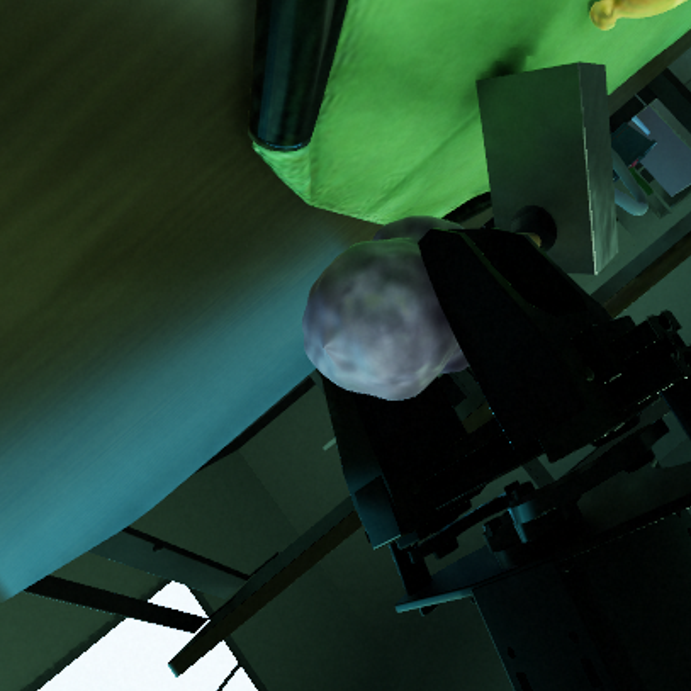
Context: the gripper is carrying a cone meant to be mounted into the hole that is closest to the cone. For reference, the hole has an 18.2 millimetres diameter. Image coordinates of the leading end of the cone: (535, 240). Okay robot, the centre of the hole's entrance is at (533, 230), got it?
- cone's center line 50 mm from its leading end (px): (452, 281)
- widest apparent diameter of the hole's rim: 51 px
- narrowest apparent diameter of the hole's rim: 45 px
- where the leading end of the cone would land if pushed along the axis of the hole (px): (537, 239)
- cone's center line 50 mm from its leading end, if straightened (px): (458, 290)

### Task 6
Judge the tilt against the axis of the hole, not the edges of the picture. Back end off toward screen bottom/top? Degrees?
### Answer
Toward screen top, 2°

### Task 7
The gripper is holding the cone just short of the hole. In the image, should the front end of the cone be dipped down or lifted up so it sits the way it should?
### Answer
up

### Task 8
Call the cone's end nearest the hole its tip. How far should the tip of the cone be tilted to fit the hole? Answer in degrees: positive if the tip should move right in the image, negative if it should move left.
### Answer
-2°

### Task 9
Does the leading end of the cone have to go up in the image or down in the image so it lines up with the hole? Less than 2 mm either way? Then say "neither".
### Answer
up

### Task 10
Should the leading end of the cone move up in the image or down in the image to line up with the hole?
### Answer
up
